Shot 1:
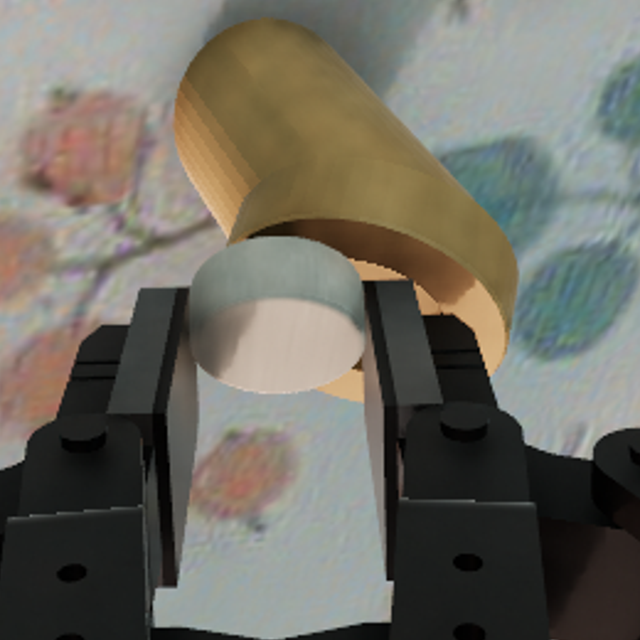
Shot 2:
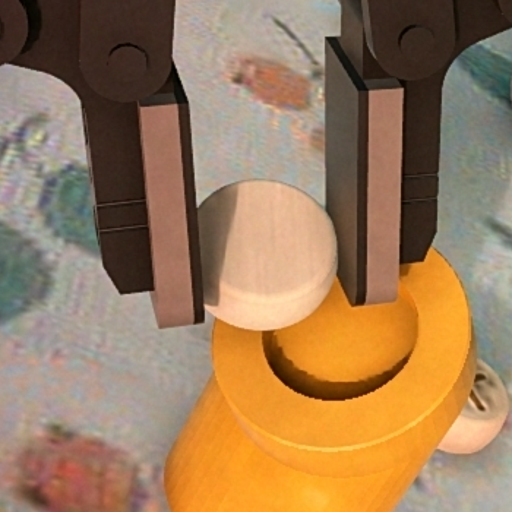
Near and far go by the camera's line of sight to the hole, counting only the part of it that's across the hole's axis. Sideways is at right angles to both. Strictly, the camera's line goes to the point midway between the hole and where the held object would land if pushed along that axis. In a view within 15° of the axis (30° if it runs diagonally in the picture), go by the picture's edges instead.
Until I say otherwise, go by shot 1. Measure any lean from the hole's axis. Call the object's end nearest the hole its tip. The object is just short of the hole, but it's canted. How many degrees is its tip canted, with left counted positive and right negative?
+16°
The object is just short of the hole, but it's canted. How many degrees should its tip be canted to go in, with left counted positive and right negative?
-16°
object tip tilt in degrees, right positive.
-16
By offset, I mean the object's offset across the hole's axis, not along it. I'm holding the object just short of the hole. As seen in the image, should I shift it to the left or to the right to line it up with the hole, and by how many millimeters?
To the right, 12.2 mm
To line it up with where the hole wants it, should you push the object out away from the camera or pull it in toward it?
Push out
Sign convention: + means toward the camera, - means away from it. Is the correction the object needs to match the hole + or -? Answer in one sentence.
The correction is -.
